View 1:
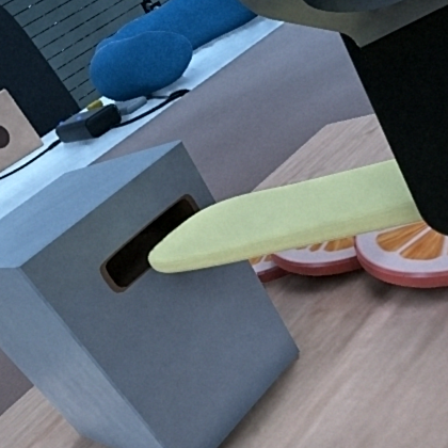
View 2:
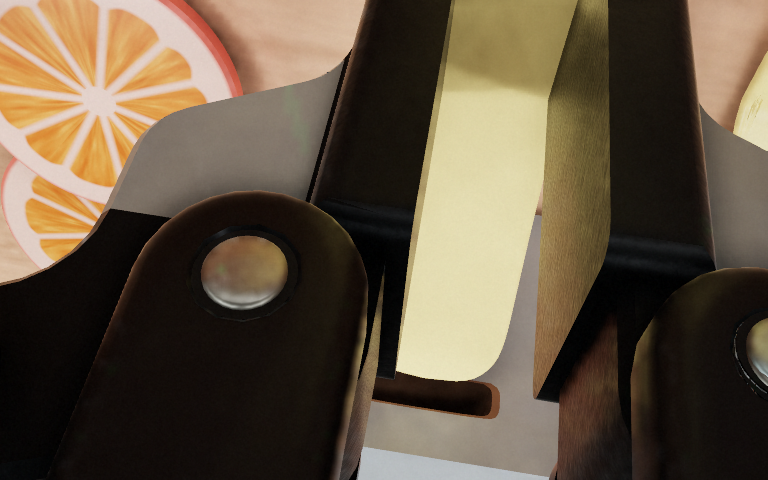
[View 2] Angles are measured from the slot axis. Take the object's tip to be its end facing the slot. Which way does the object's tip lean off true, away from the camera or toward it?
Away
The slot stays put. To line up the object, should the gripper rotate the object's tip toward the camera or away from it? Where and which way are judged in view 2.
Rotate the tip 5° toward the camera.
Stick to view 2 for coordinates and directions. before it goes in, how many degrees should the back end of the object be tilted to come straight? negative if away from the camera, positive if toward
-5°
